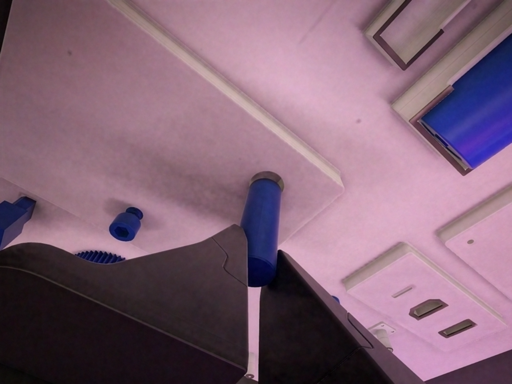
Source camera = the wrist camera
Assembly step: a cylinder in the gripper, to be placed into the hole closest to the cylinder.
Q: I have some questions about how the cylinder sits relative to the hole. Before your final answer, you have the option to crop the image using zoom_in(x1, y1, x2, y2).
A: zoom_in(180, 150, 330, 300)
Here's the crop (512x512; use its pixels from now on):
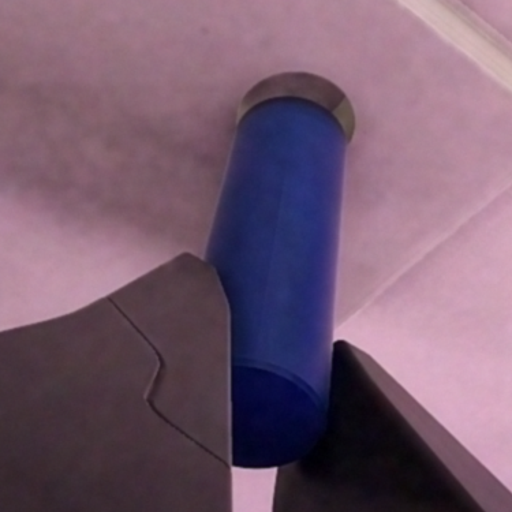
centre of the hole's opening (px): [295, 124]
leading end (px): [290, 142]
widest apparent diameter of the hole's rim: 117 px
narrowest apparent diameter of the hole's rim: 98 px
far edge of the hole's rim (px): [294, 172]
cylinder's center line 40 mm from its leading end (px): [258, 348]
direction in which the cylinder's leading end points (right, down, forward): [0.12, -0.55, 0.82]
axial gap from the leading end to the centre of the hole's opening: 2 mm
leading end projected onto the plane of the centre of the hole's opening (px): [290, 134]

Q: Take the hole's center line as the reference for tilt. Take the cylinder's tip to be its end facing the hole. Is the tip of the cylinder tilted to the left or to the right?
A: The tip is tilted to the right.

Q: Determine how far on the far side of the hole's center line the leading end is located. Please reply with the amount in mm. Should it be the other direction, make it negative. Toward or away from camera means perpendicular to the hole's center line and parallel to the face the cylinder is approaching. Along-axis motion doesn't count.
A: 2
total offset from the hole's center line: 2 mm
